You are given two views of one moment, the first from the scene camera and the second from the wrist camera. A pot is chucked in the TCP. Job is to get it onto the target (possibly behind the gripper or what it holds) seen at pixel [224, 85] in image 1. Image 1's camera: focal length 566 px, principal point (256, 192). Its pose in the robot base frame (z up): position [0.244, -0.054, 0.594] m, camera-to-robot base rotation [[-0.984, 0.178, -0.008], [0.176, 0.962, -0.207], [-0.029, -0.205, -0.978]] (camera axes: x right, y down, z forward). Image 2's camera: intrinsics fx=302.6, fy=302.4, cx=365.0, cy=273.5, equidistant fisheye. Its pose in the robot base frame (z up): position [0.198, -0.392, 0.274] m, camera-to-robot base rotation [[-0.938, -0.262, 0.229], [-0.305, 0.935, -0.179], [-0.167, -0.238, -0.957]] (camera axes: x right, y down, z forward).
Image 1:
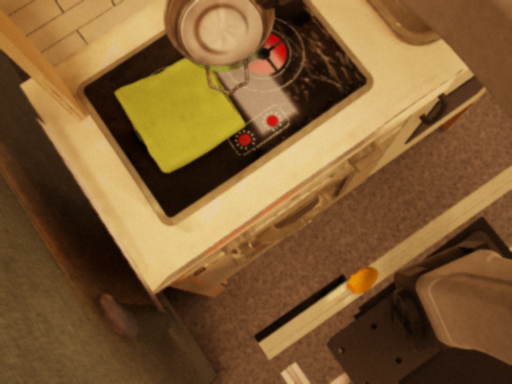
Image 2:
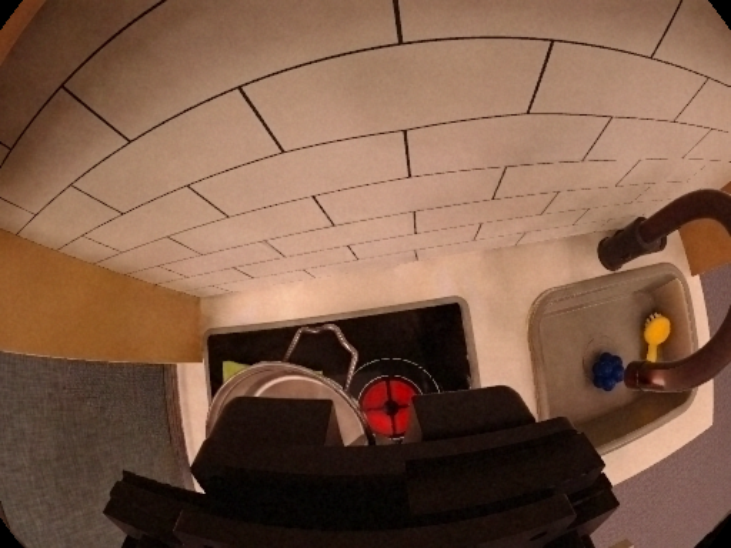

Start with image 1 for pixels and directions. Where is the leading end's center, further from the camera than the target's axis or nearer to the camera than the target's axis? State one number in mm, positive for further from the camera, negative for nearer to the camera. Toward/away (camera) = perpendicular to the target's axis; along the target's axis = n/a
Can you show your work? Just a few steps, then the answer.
Image 1: leading end at (221, 29), target at (224, 85)
Image 2: leading end at (301, 439), target at (328, 418)
Let g be the gap along the axis, d the offset away from image 1's camera, and s the offset to the right in image 1
s ≈ 9.1 mm
In image 1 it looks 51.1 mm out along the axis: 0.39 g + 0.92 d - 0.02 s = 51.1
In image 2 it looks 21.2 mm out along the axis: 0.36 g - 0.78 d - 0.51 s = 21.2
Solving: g = 100.4 mm, d = 13.2 mm
Answer: 13.2
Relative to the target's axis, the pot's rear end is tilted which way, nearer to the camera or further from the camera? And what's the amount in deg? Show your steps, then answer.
Leading end at (221, 29)
20 mm back along its center line: (220, 19)
If it were straight, that would be at (220, 19)
The difference has a component of 0.3 px nearer to the camera
At about 1.01 px/mm, that's 0.3 / 1.01 = 0.3 mm
Its rear end leans asin(0.3 / 20) = 1° that way, so its leading end points further from the camera
Answer: nearer, 1°
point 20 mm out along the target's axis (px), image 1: (222, 78)
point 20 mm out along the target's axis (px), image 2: (322, 423)
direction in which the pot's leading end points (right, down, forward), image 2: [0.17, 0.23, 0.96]
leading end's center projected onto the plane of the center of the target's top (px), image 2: (342, 409)
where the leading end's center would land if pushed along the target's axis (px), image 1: (229, 73)
